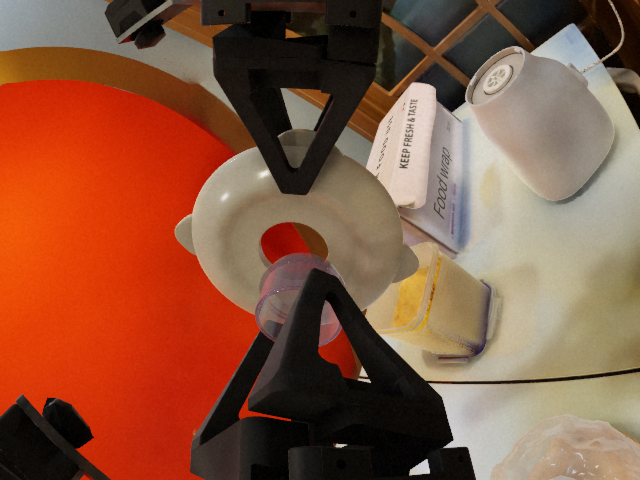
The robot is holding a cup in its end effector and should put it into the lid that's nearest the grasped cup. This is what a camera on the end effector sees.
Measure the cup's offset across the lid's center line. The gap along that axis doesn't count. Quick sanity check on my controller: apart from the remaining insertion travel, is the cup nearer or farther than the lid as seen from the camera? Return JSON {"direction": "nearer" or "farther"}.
{"direction": "nearer"}
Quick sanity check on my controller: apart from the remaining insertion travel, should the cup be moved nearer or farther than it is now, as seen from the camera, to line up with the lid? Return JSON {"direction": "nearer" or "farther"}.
{"direction": "farther"}
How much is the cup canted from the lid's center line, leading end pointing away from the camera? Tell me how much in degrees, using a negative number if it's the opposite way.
1
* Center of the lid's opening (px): [291, 258]
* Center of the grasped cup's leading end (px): [304, 282]
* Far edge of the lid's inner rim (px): [282, 309]
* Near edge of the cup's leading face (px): [310, 253]
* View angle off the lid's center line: 37°
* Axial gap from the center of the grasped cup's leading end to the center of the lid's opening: 24.5 mm
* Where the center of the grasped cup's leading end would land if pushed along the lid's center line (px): [308, 256]
